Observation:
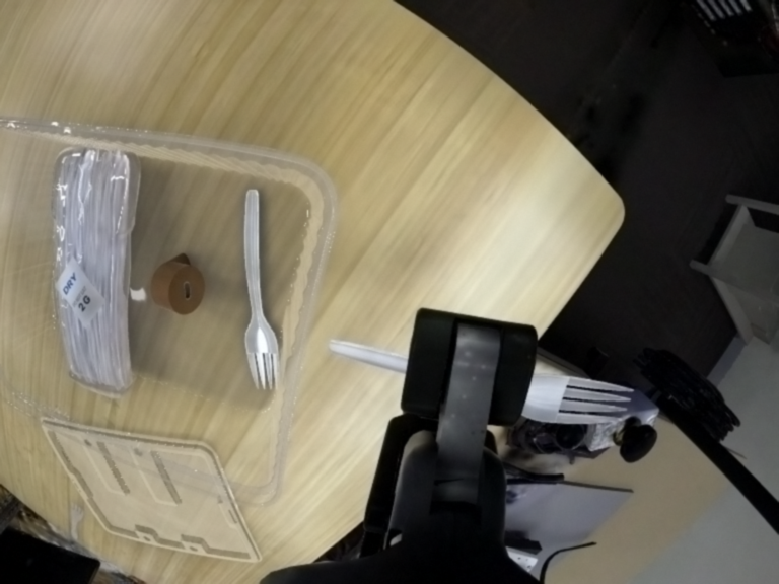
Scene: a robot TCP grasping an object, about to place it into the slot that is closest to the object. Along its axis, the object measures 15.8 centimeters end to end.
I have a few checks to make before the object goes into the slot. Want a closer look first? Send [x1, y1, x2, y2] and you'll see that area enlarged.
[140, 210, 420, 490]
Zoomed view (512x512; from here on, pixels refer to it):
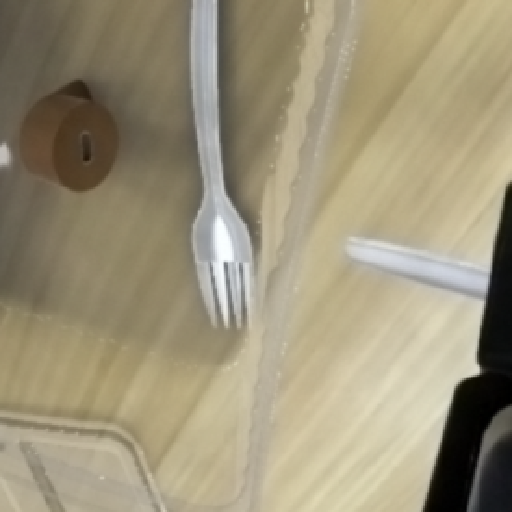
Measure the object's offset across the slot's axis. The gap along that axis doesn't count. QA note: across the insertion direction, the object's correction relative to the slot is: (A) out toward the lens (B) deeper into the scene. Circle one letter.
A
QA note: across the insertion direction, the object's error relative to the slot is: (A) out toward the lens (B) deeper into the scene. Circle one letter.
B
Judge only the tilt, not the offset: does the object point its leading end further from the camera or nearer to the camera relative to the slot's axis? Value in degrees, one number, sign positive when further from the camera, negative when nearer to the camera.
0
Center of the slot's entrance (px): (86, 147)
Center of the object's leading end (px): (345, 247)
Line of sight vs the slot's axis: 42 deg
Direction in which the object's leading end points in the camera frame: [-0.94, -0.16, 0.29]
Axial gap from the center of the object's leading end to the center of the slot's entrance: 113.4 mm
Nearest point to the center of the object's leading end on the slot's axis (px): (346, 218)
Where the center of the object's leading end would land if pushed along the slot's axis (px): (88, 171)
